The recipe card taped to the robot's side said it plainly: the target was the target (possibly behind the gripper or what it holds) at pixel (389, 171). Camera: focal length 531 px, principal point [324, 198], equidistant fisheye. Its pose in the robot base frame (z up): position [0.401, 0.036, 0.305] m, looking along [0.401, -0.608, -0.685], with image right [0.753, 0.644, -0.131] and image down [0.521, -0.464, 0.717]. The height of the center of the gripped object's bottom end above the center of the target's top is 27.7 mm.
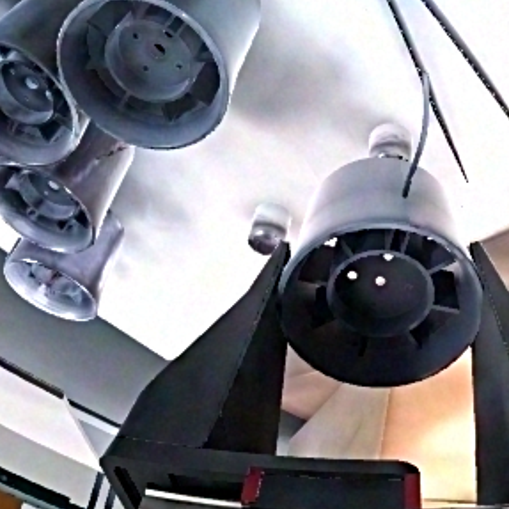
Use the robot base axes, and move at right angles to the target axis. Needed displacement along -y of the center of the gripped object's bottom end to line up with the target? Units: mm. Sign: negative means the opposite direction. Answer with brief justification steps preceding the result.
Move right ≈ 1.8 mm, along [0.74, 0.67, 0.00]
Move to the far side ≈ -0.6 mm, along [0.67, -0.74, 0.00]
y: 1.8 × 0.67 + -0.6 × -0.74 = 1.6 mm
Answer: -1.6
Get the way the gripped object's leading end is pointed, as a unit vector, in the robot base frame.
[0.21, -0.29, -0.93]
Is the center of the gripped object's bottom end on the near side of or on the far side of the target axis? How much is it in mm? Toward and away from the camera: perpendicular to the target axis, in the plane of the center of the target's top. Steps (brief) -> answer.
Leading end at [380, 226], target at [389, 171]
Gap along the axis ≈ 27.7 mm
Pushed straight on, it lands at [384, 172]
Its miss has a component of 1.1 px to the far side
Scale that way ≈ 1.9 px/mm
Offset = 1.1 / 1.9 = 0.6 mm
Answer: Far side, 0.6 mm
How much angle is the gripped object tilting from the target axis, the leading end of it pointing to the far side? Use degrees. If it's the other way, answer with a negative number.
+21
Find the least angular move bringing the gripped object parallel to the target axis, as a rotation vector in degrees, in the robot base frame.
[17, 12, 0]
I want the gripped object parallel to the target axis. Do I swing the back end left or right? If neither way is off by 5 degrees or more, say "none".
none
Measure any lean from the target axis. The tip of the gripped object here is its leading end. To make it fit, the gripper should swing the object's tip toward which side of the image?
Right
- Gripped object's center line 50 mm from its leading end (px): [380, 314]
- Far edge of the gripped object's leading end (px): [376, 288]
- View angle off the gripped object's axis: 28 degrees
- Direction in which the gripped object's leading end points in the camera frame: [0.09, -0.43, 0.90]
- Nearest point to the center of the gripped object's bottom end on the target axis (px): [385, 225]
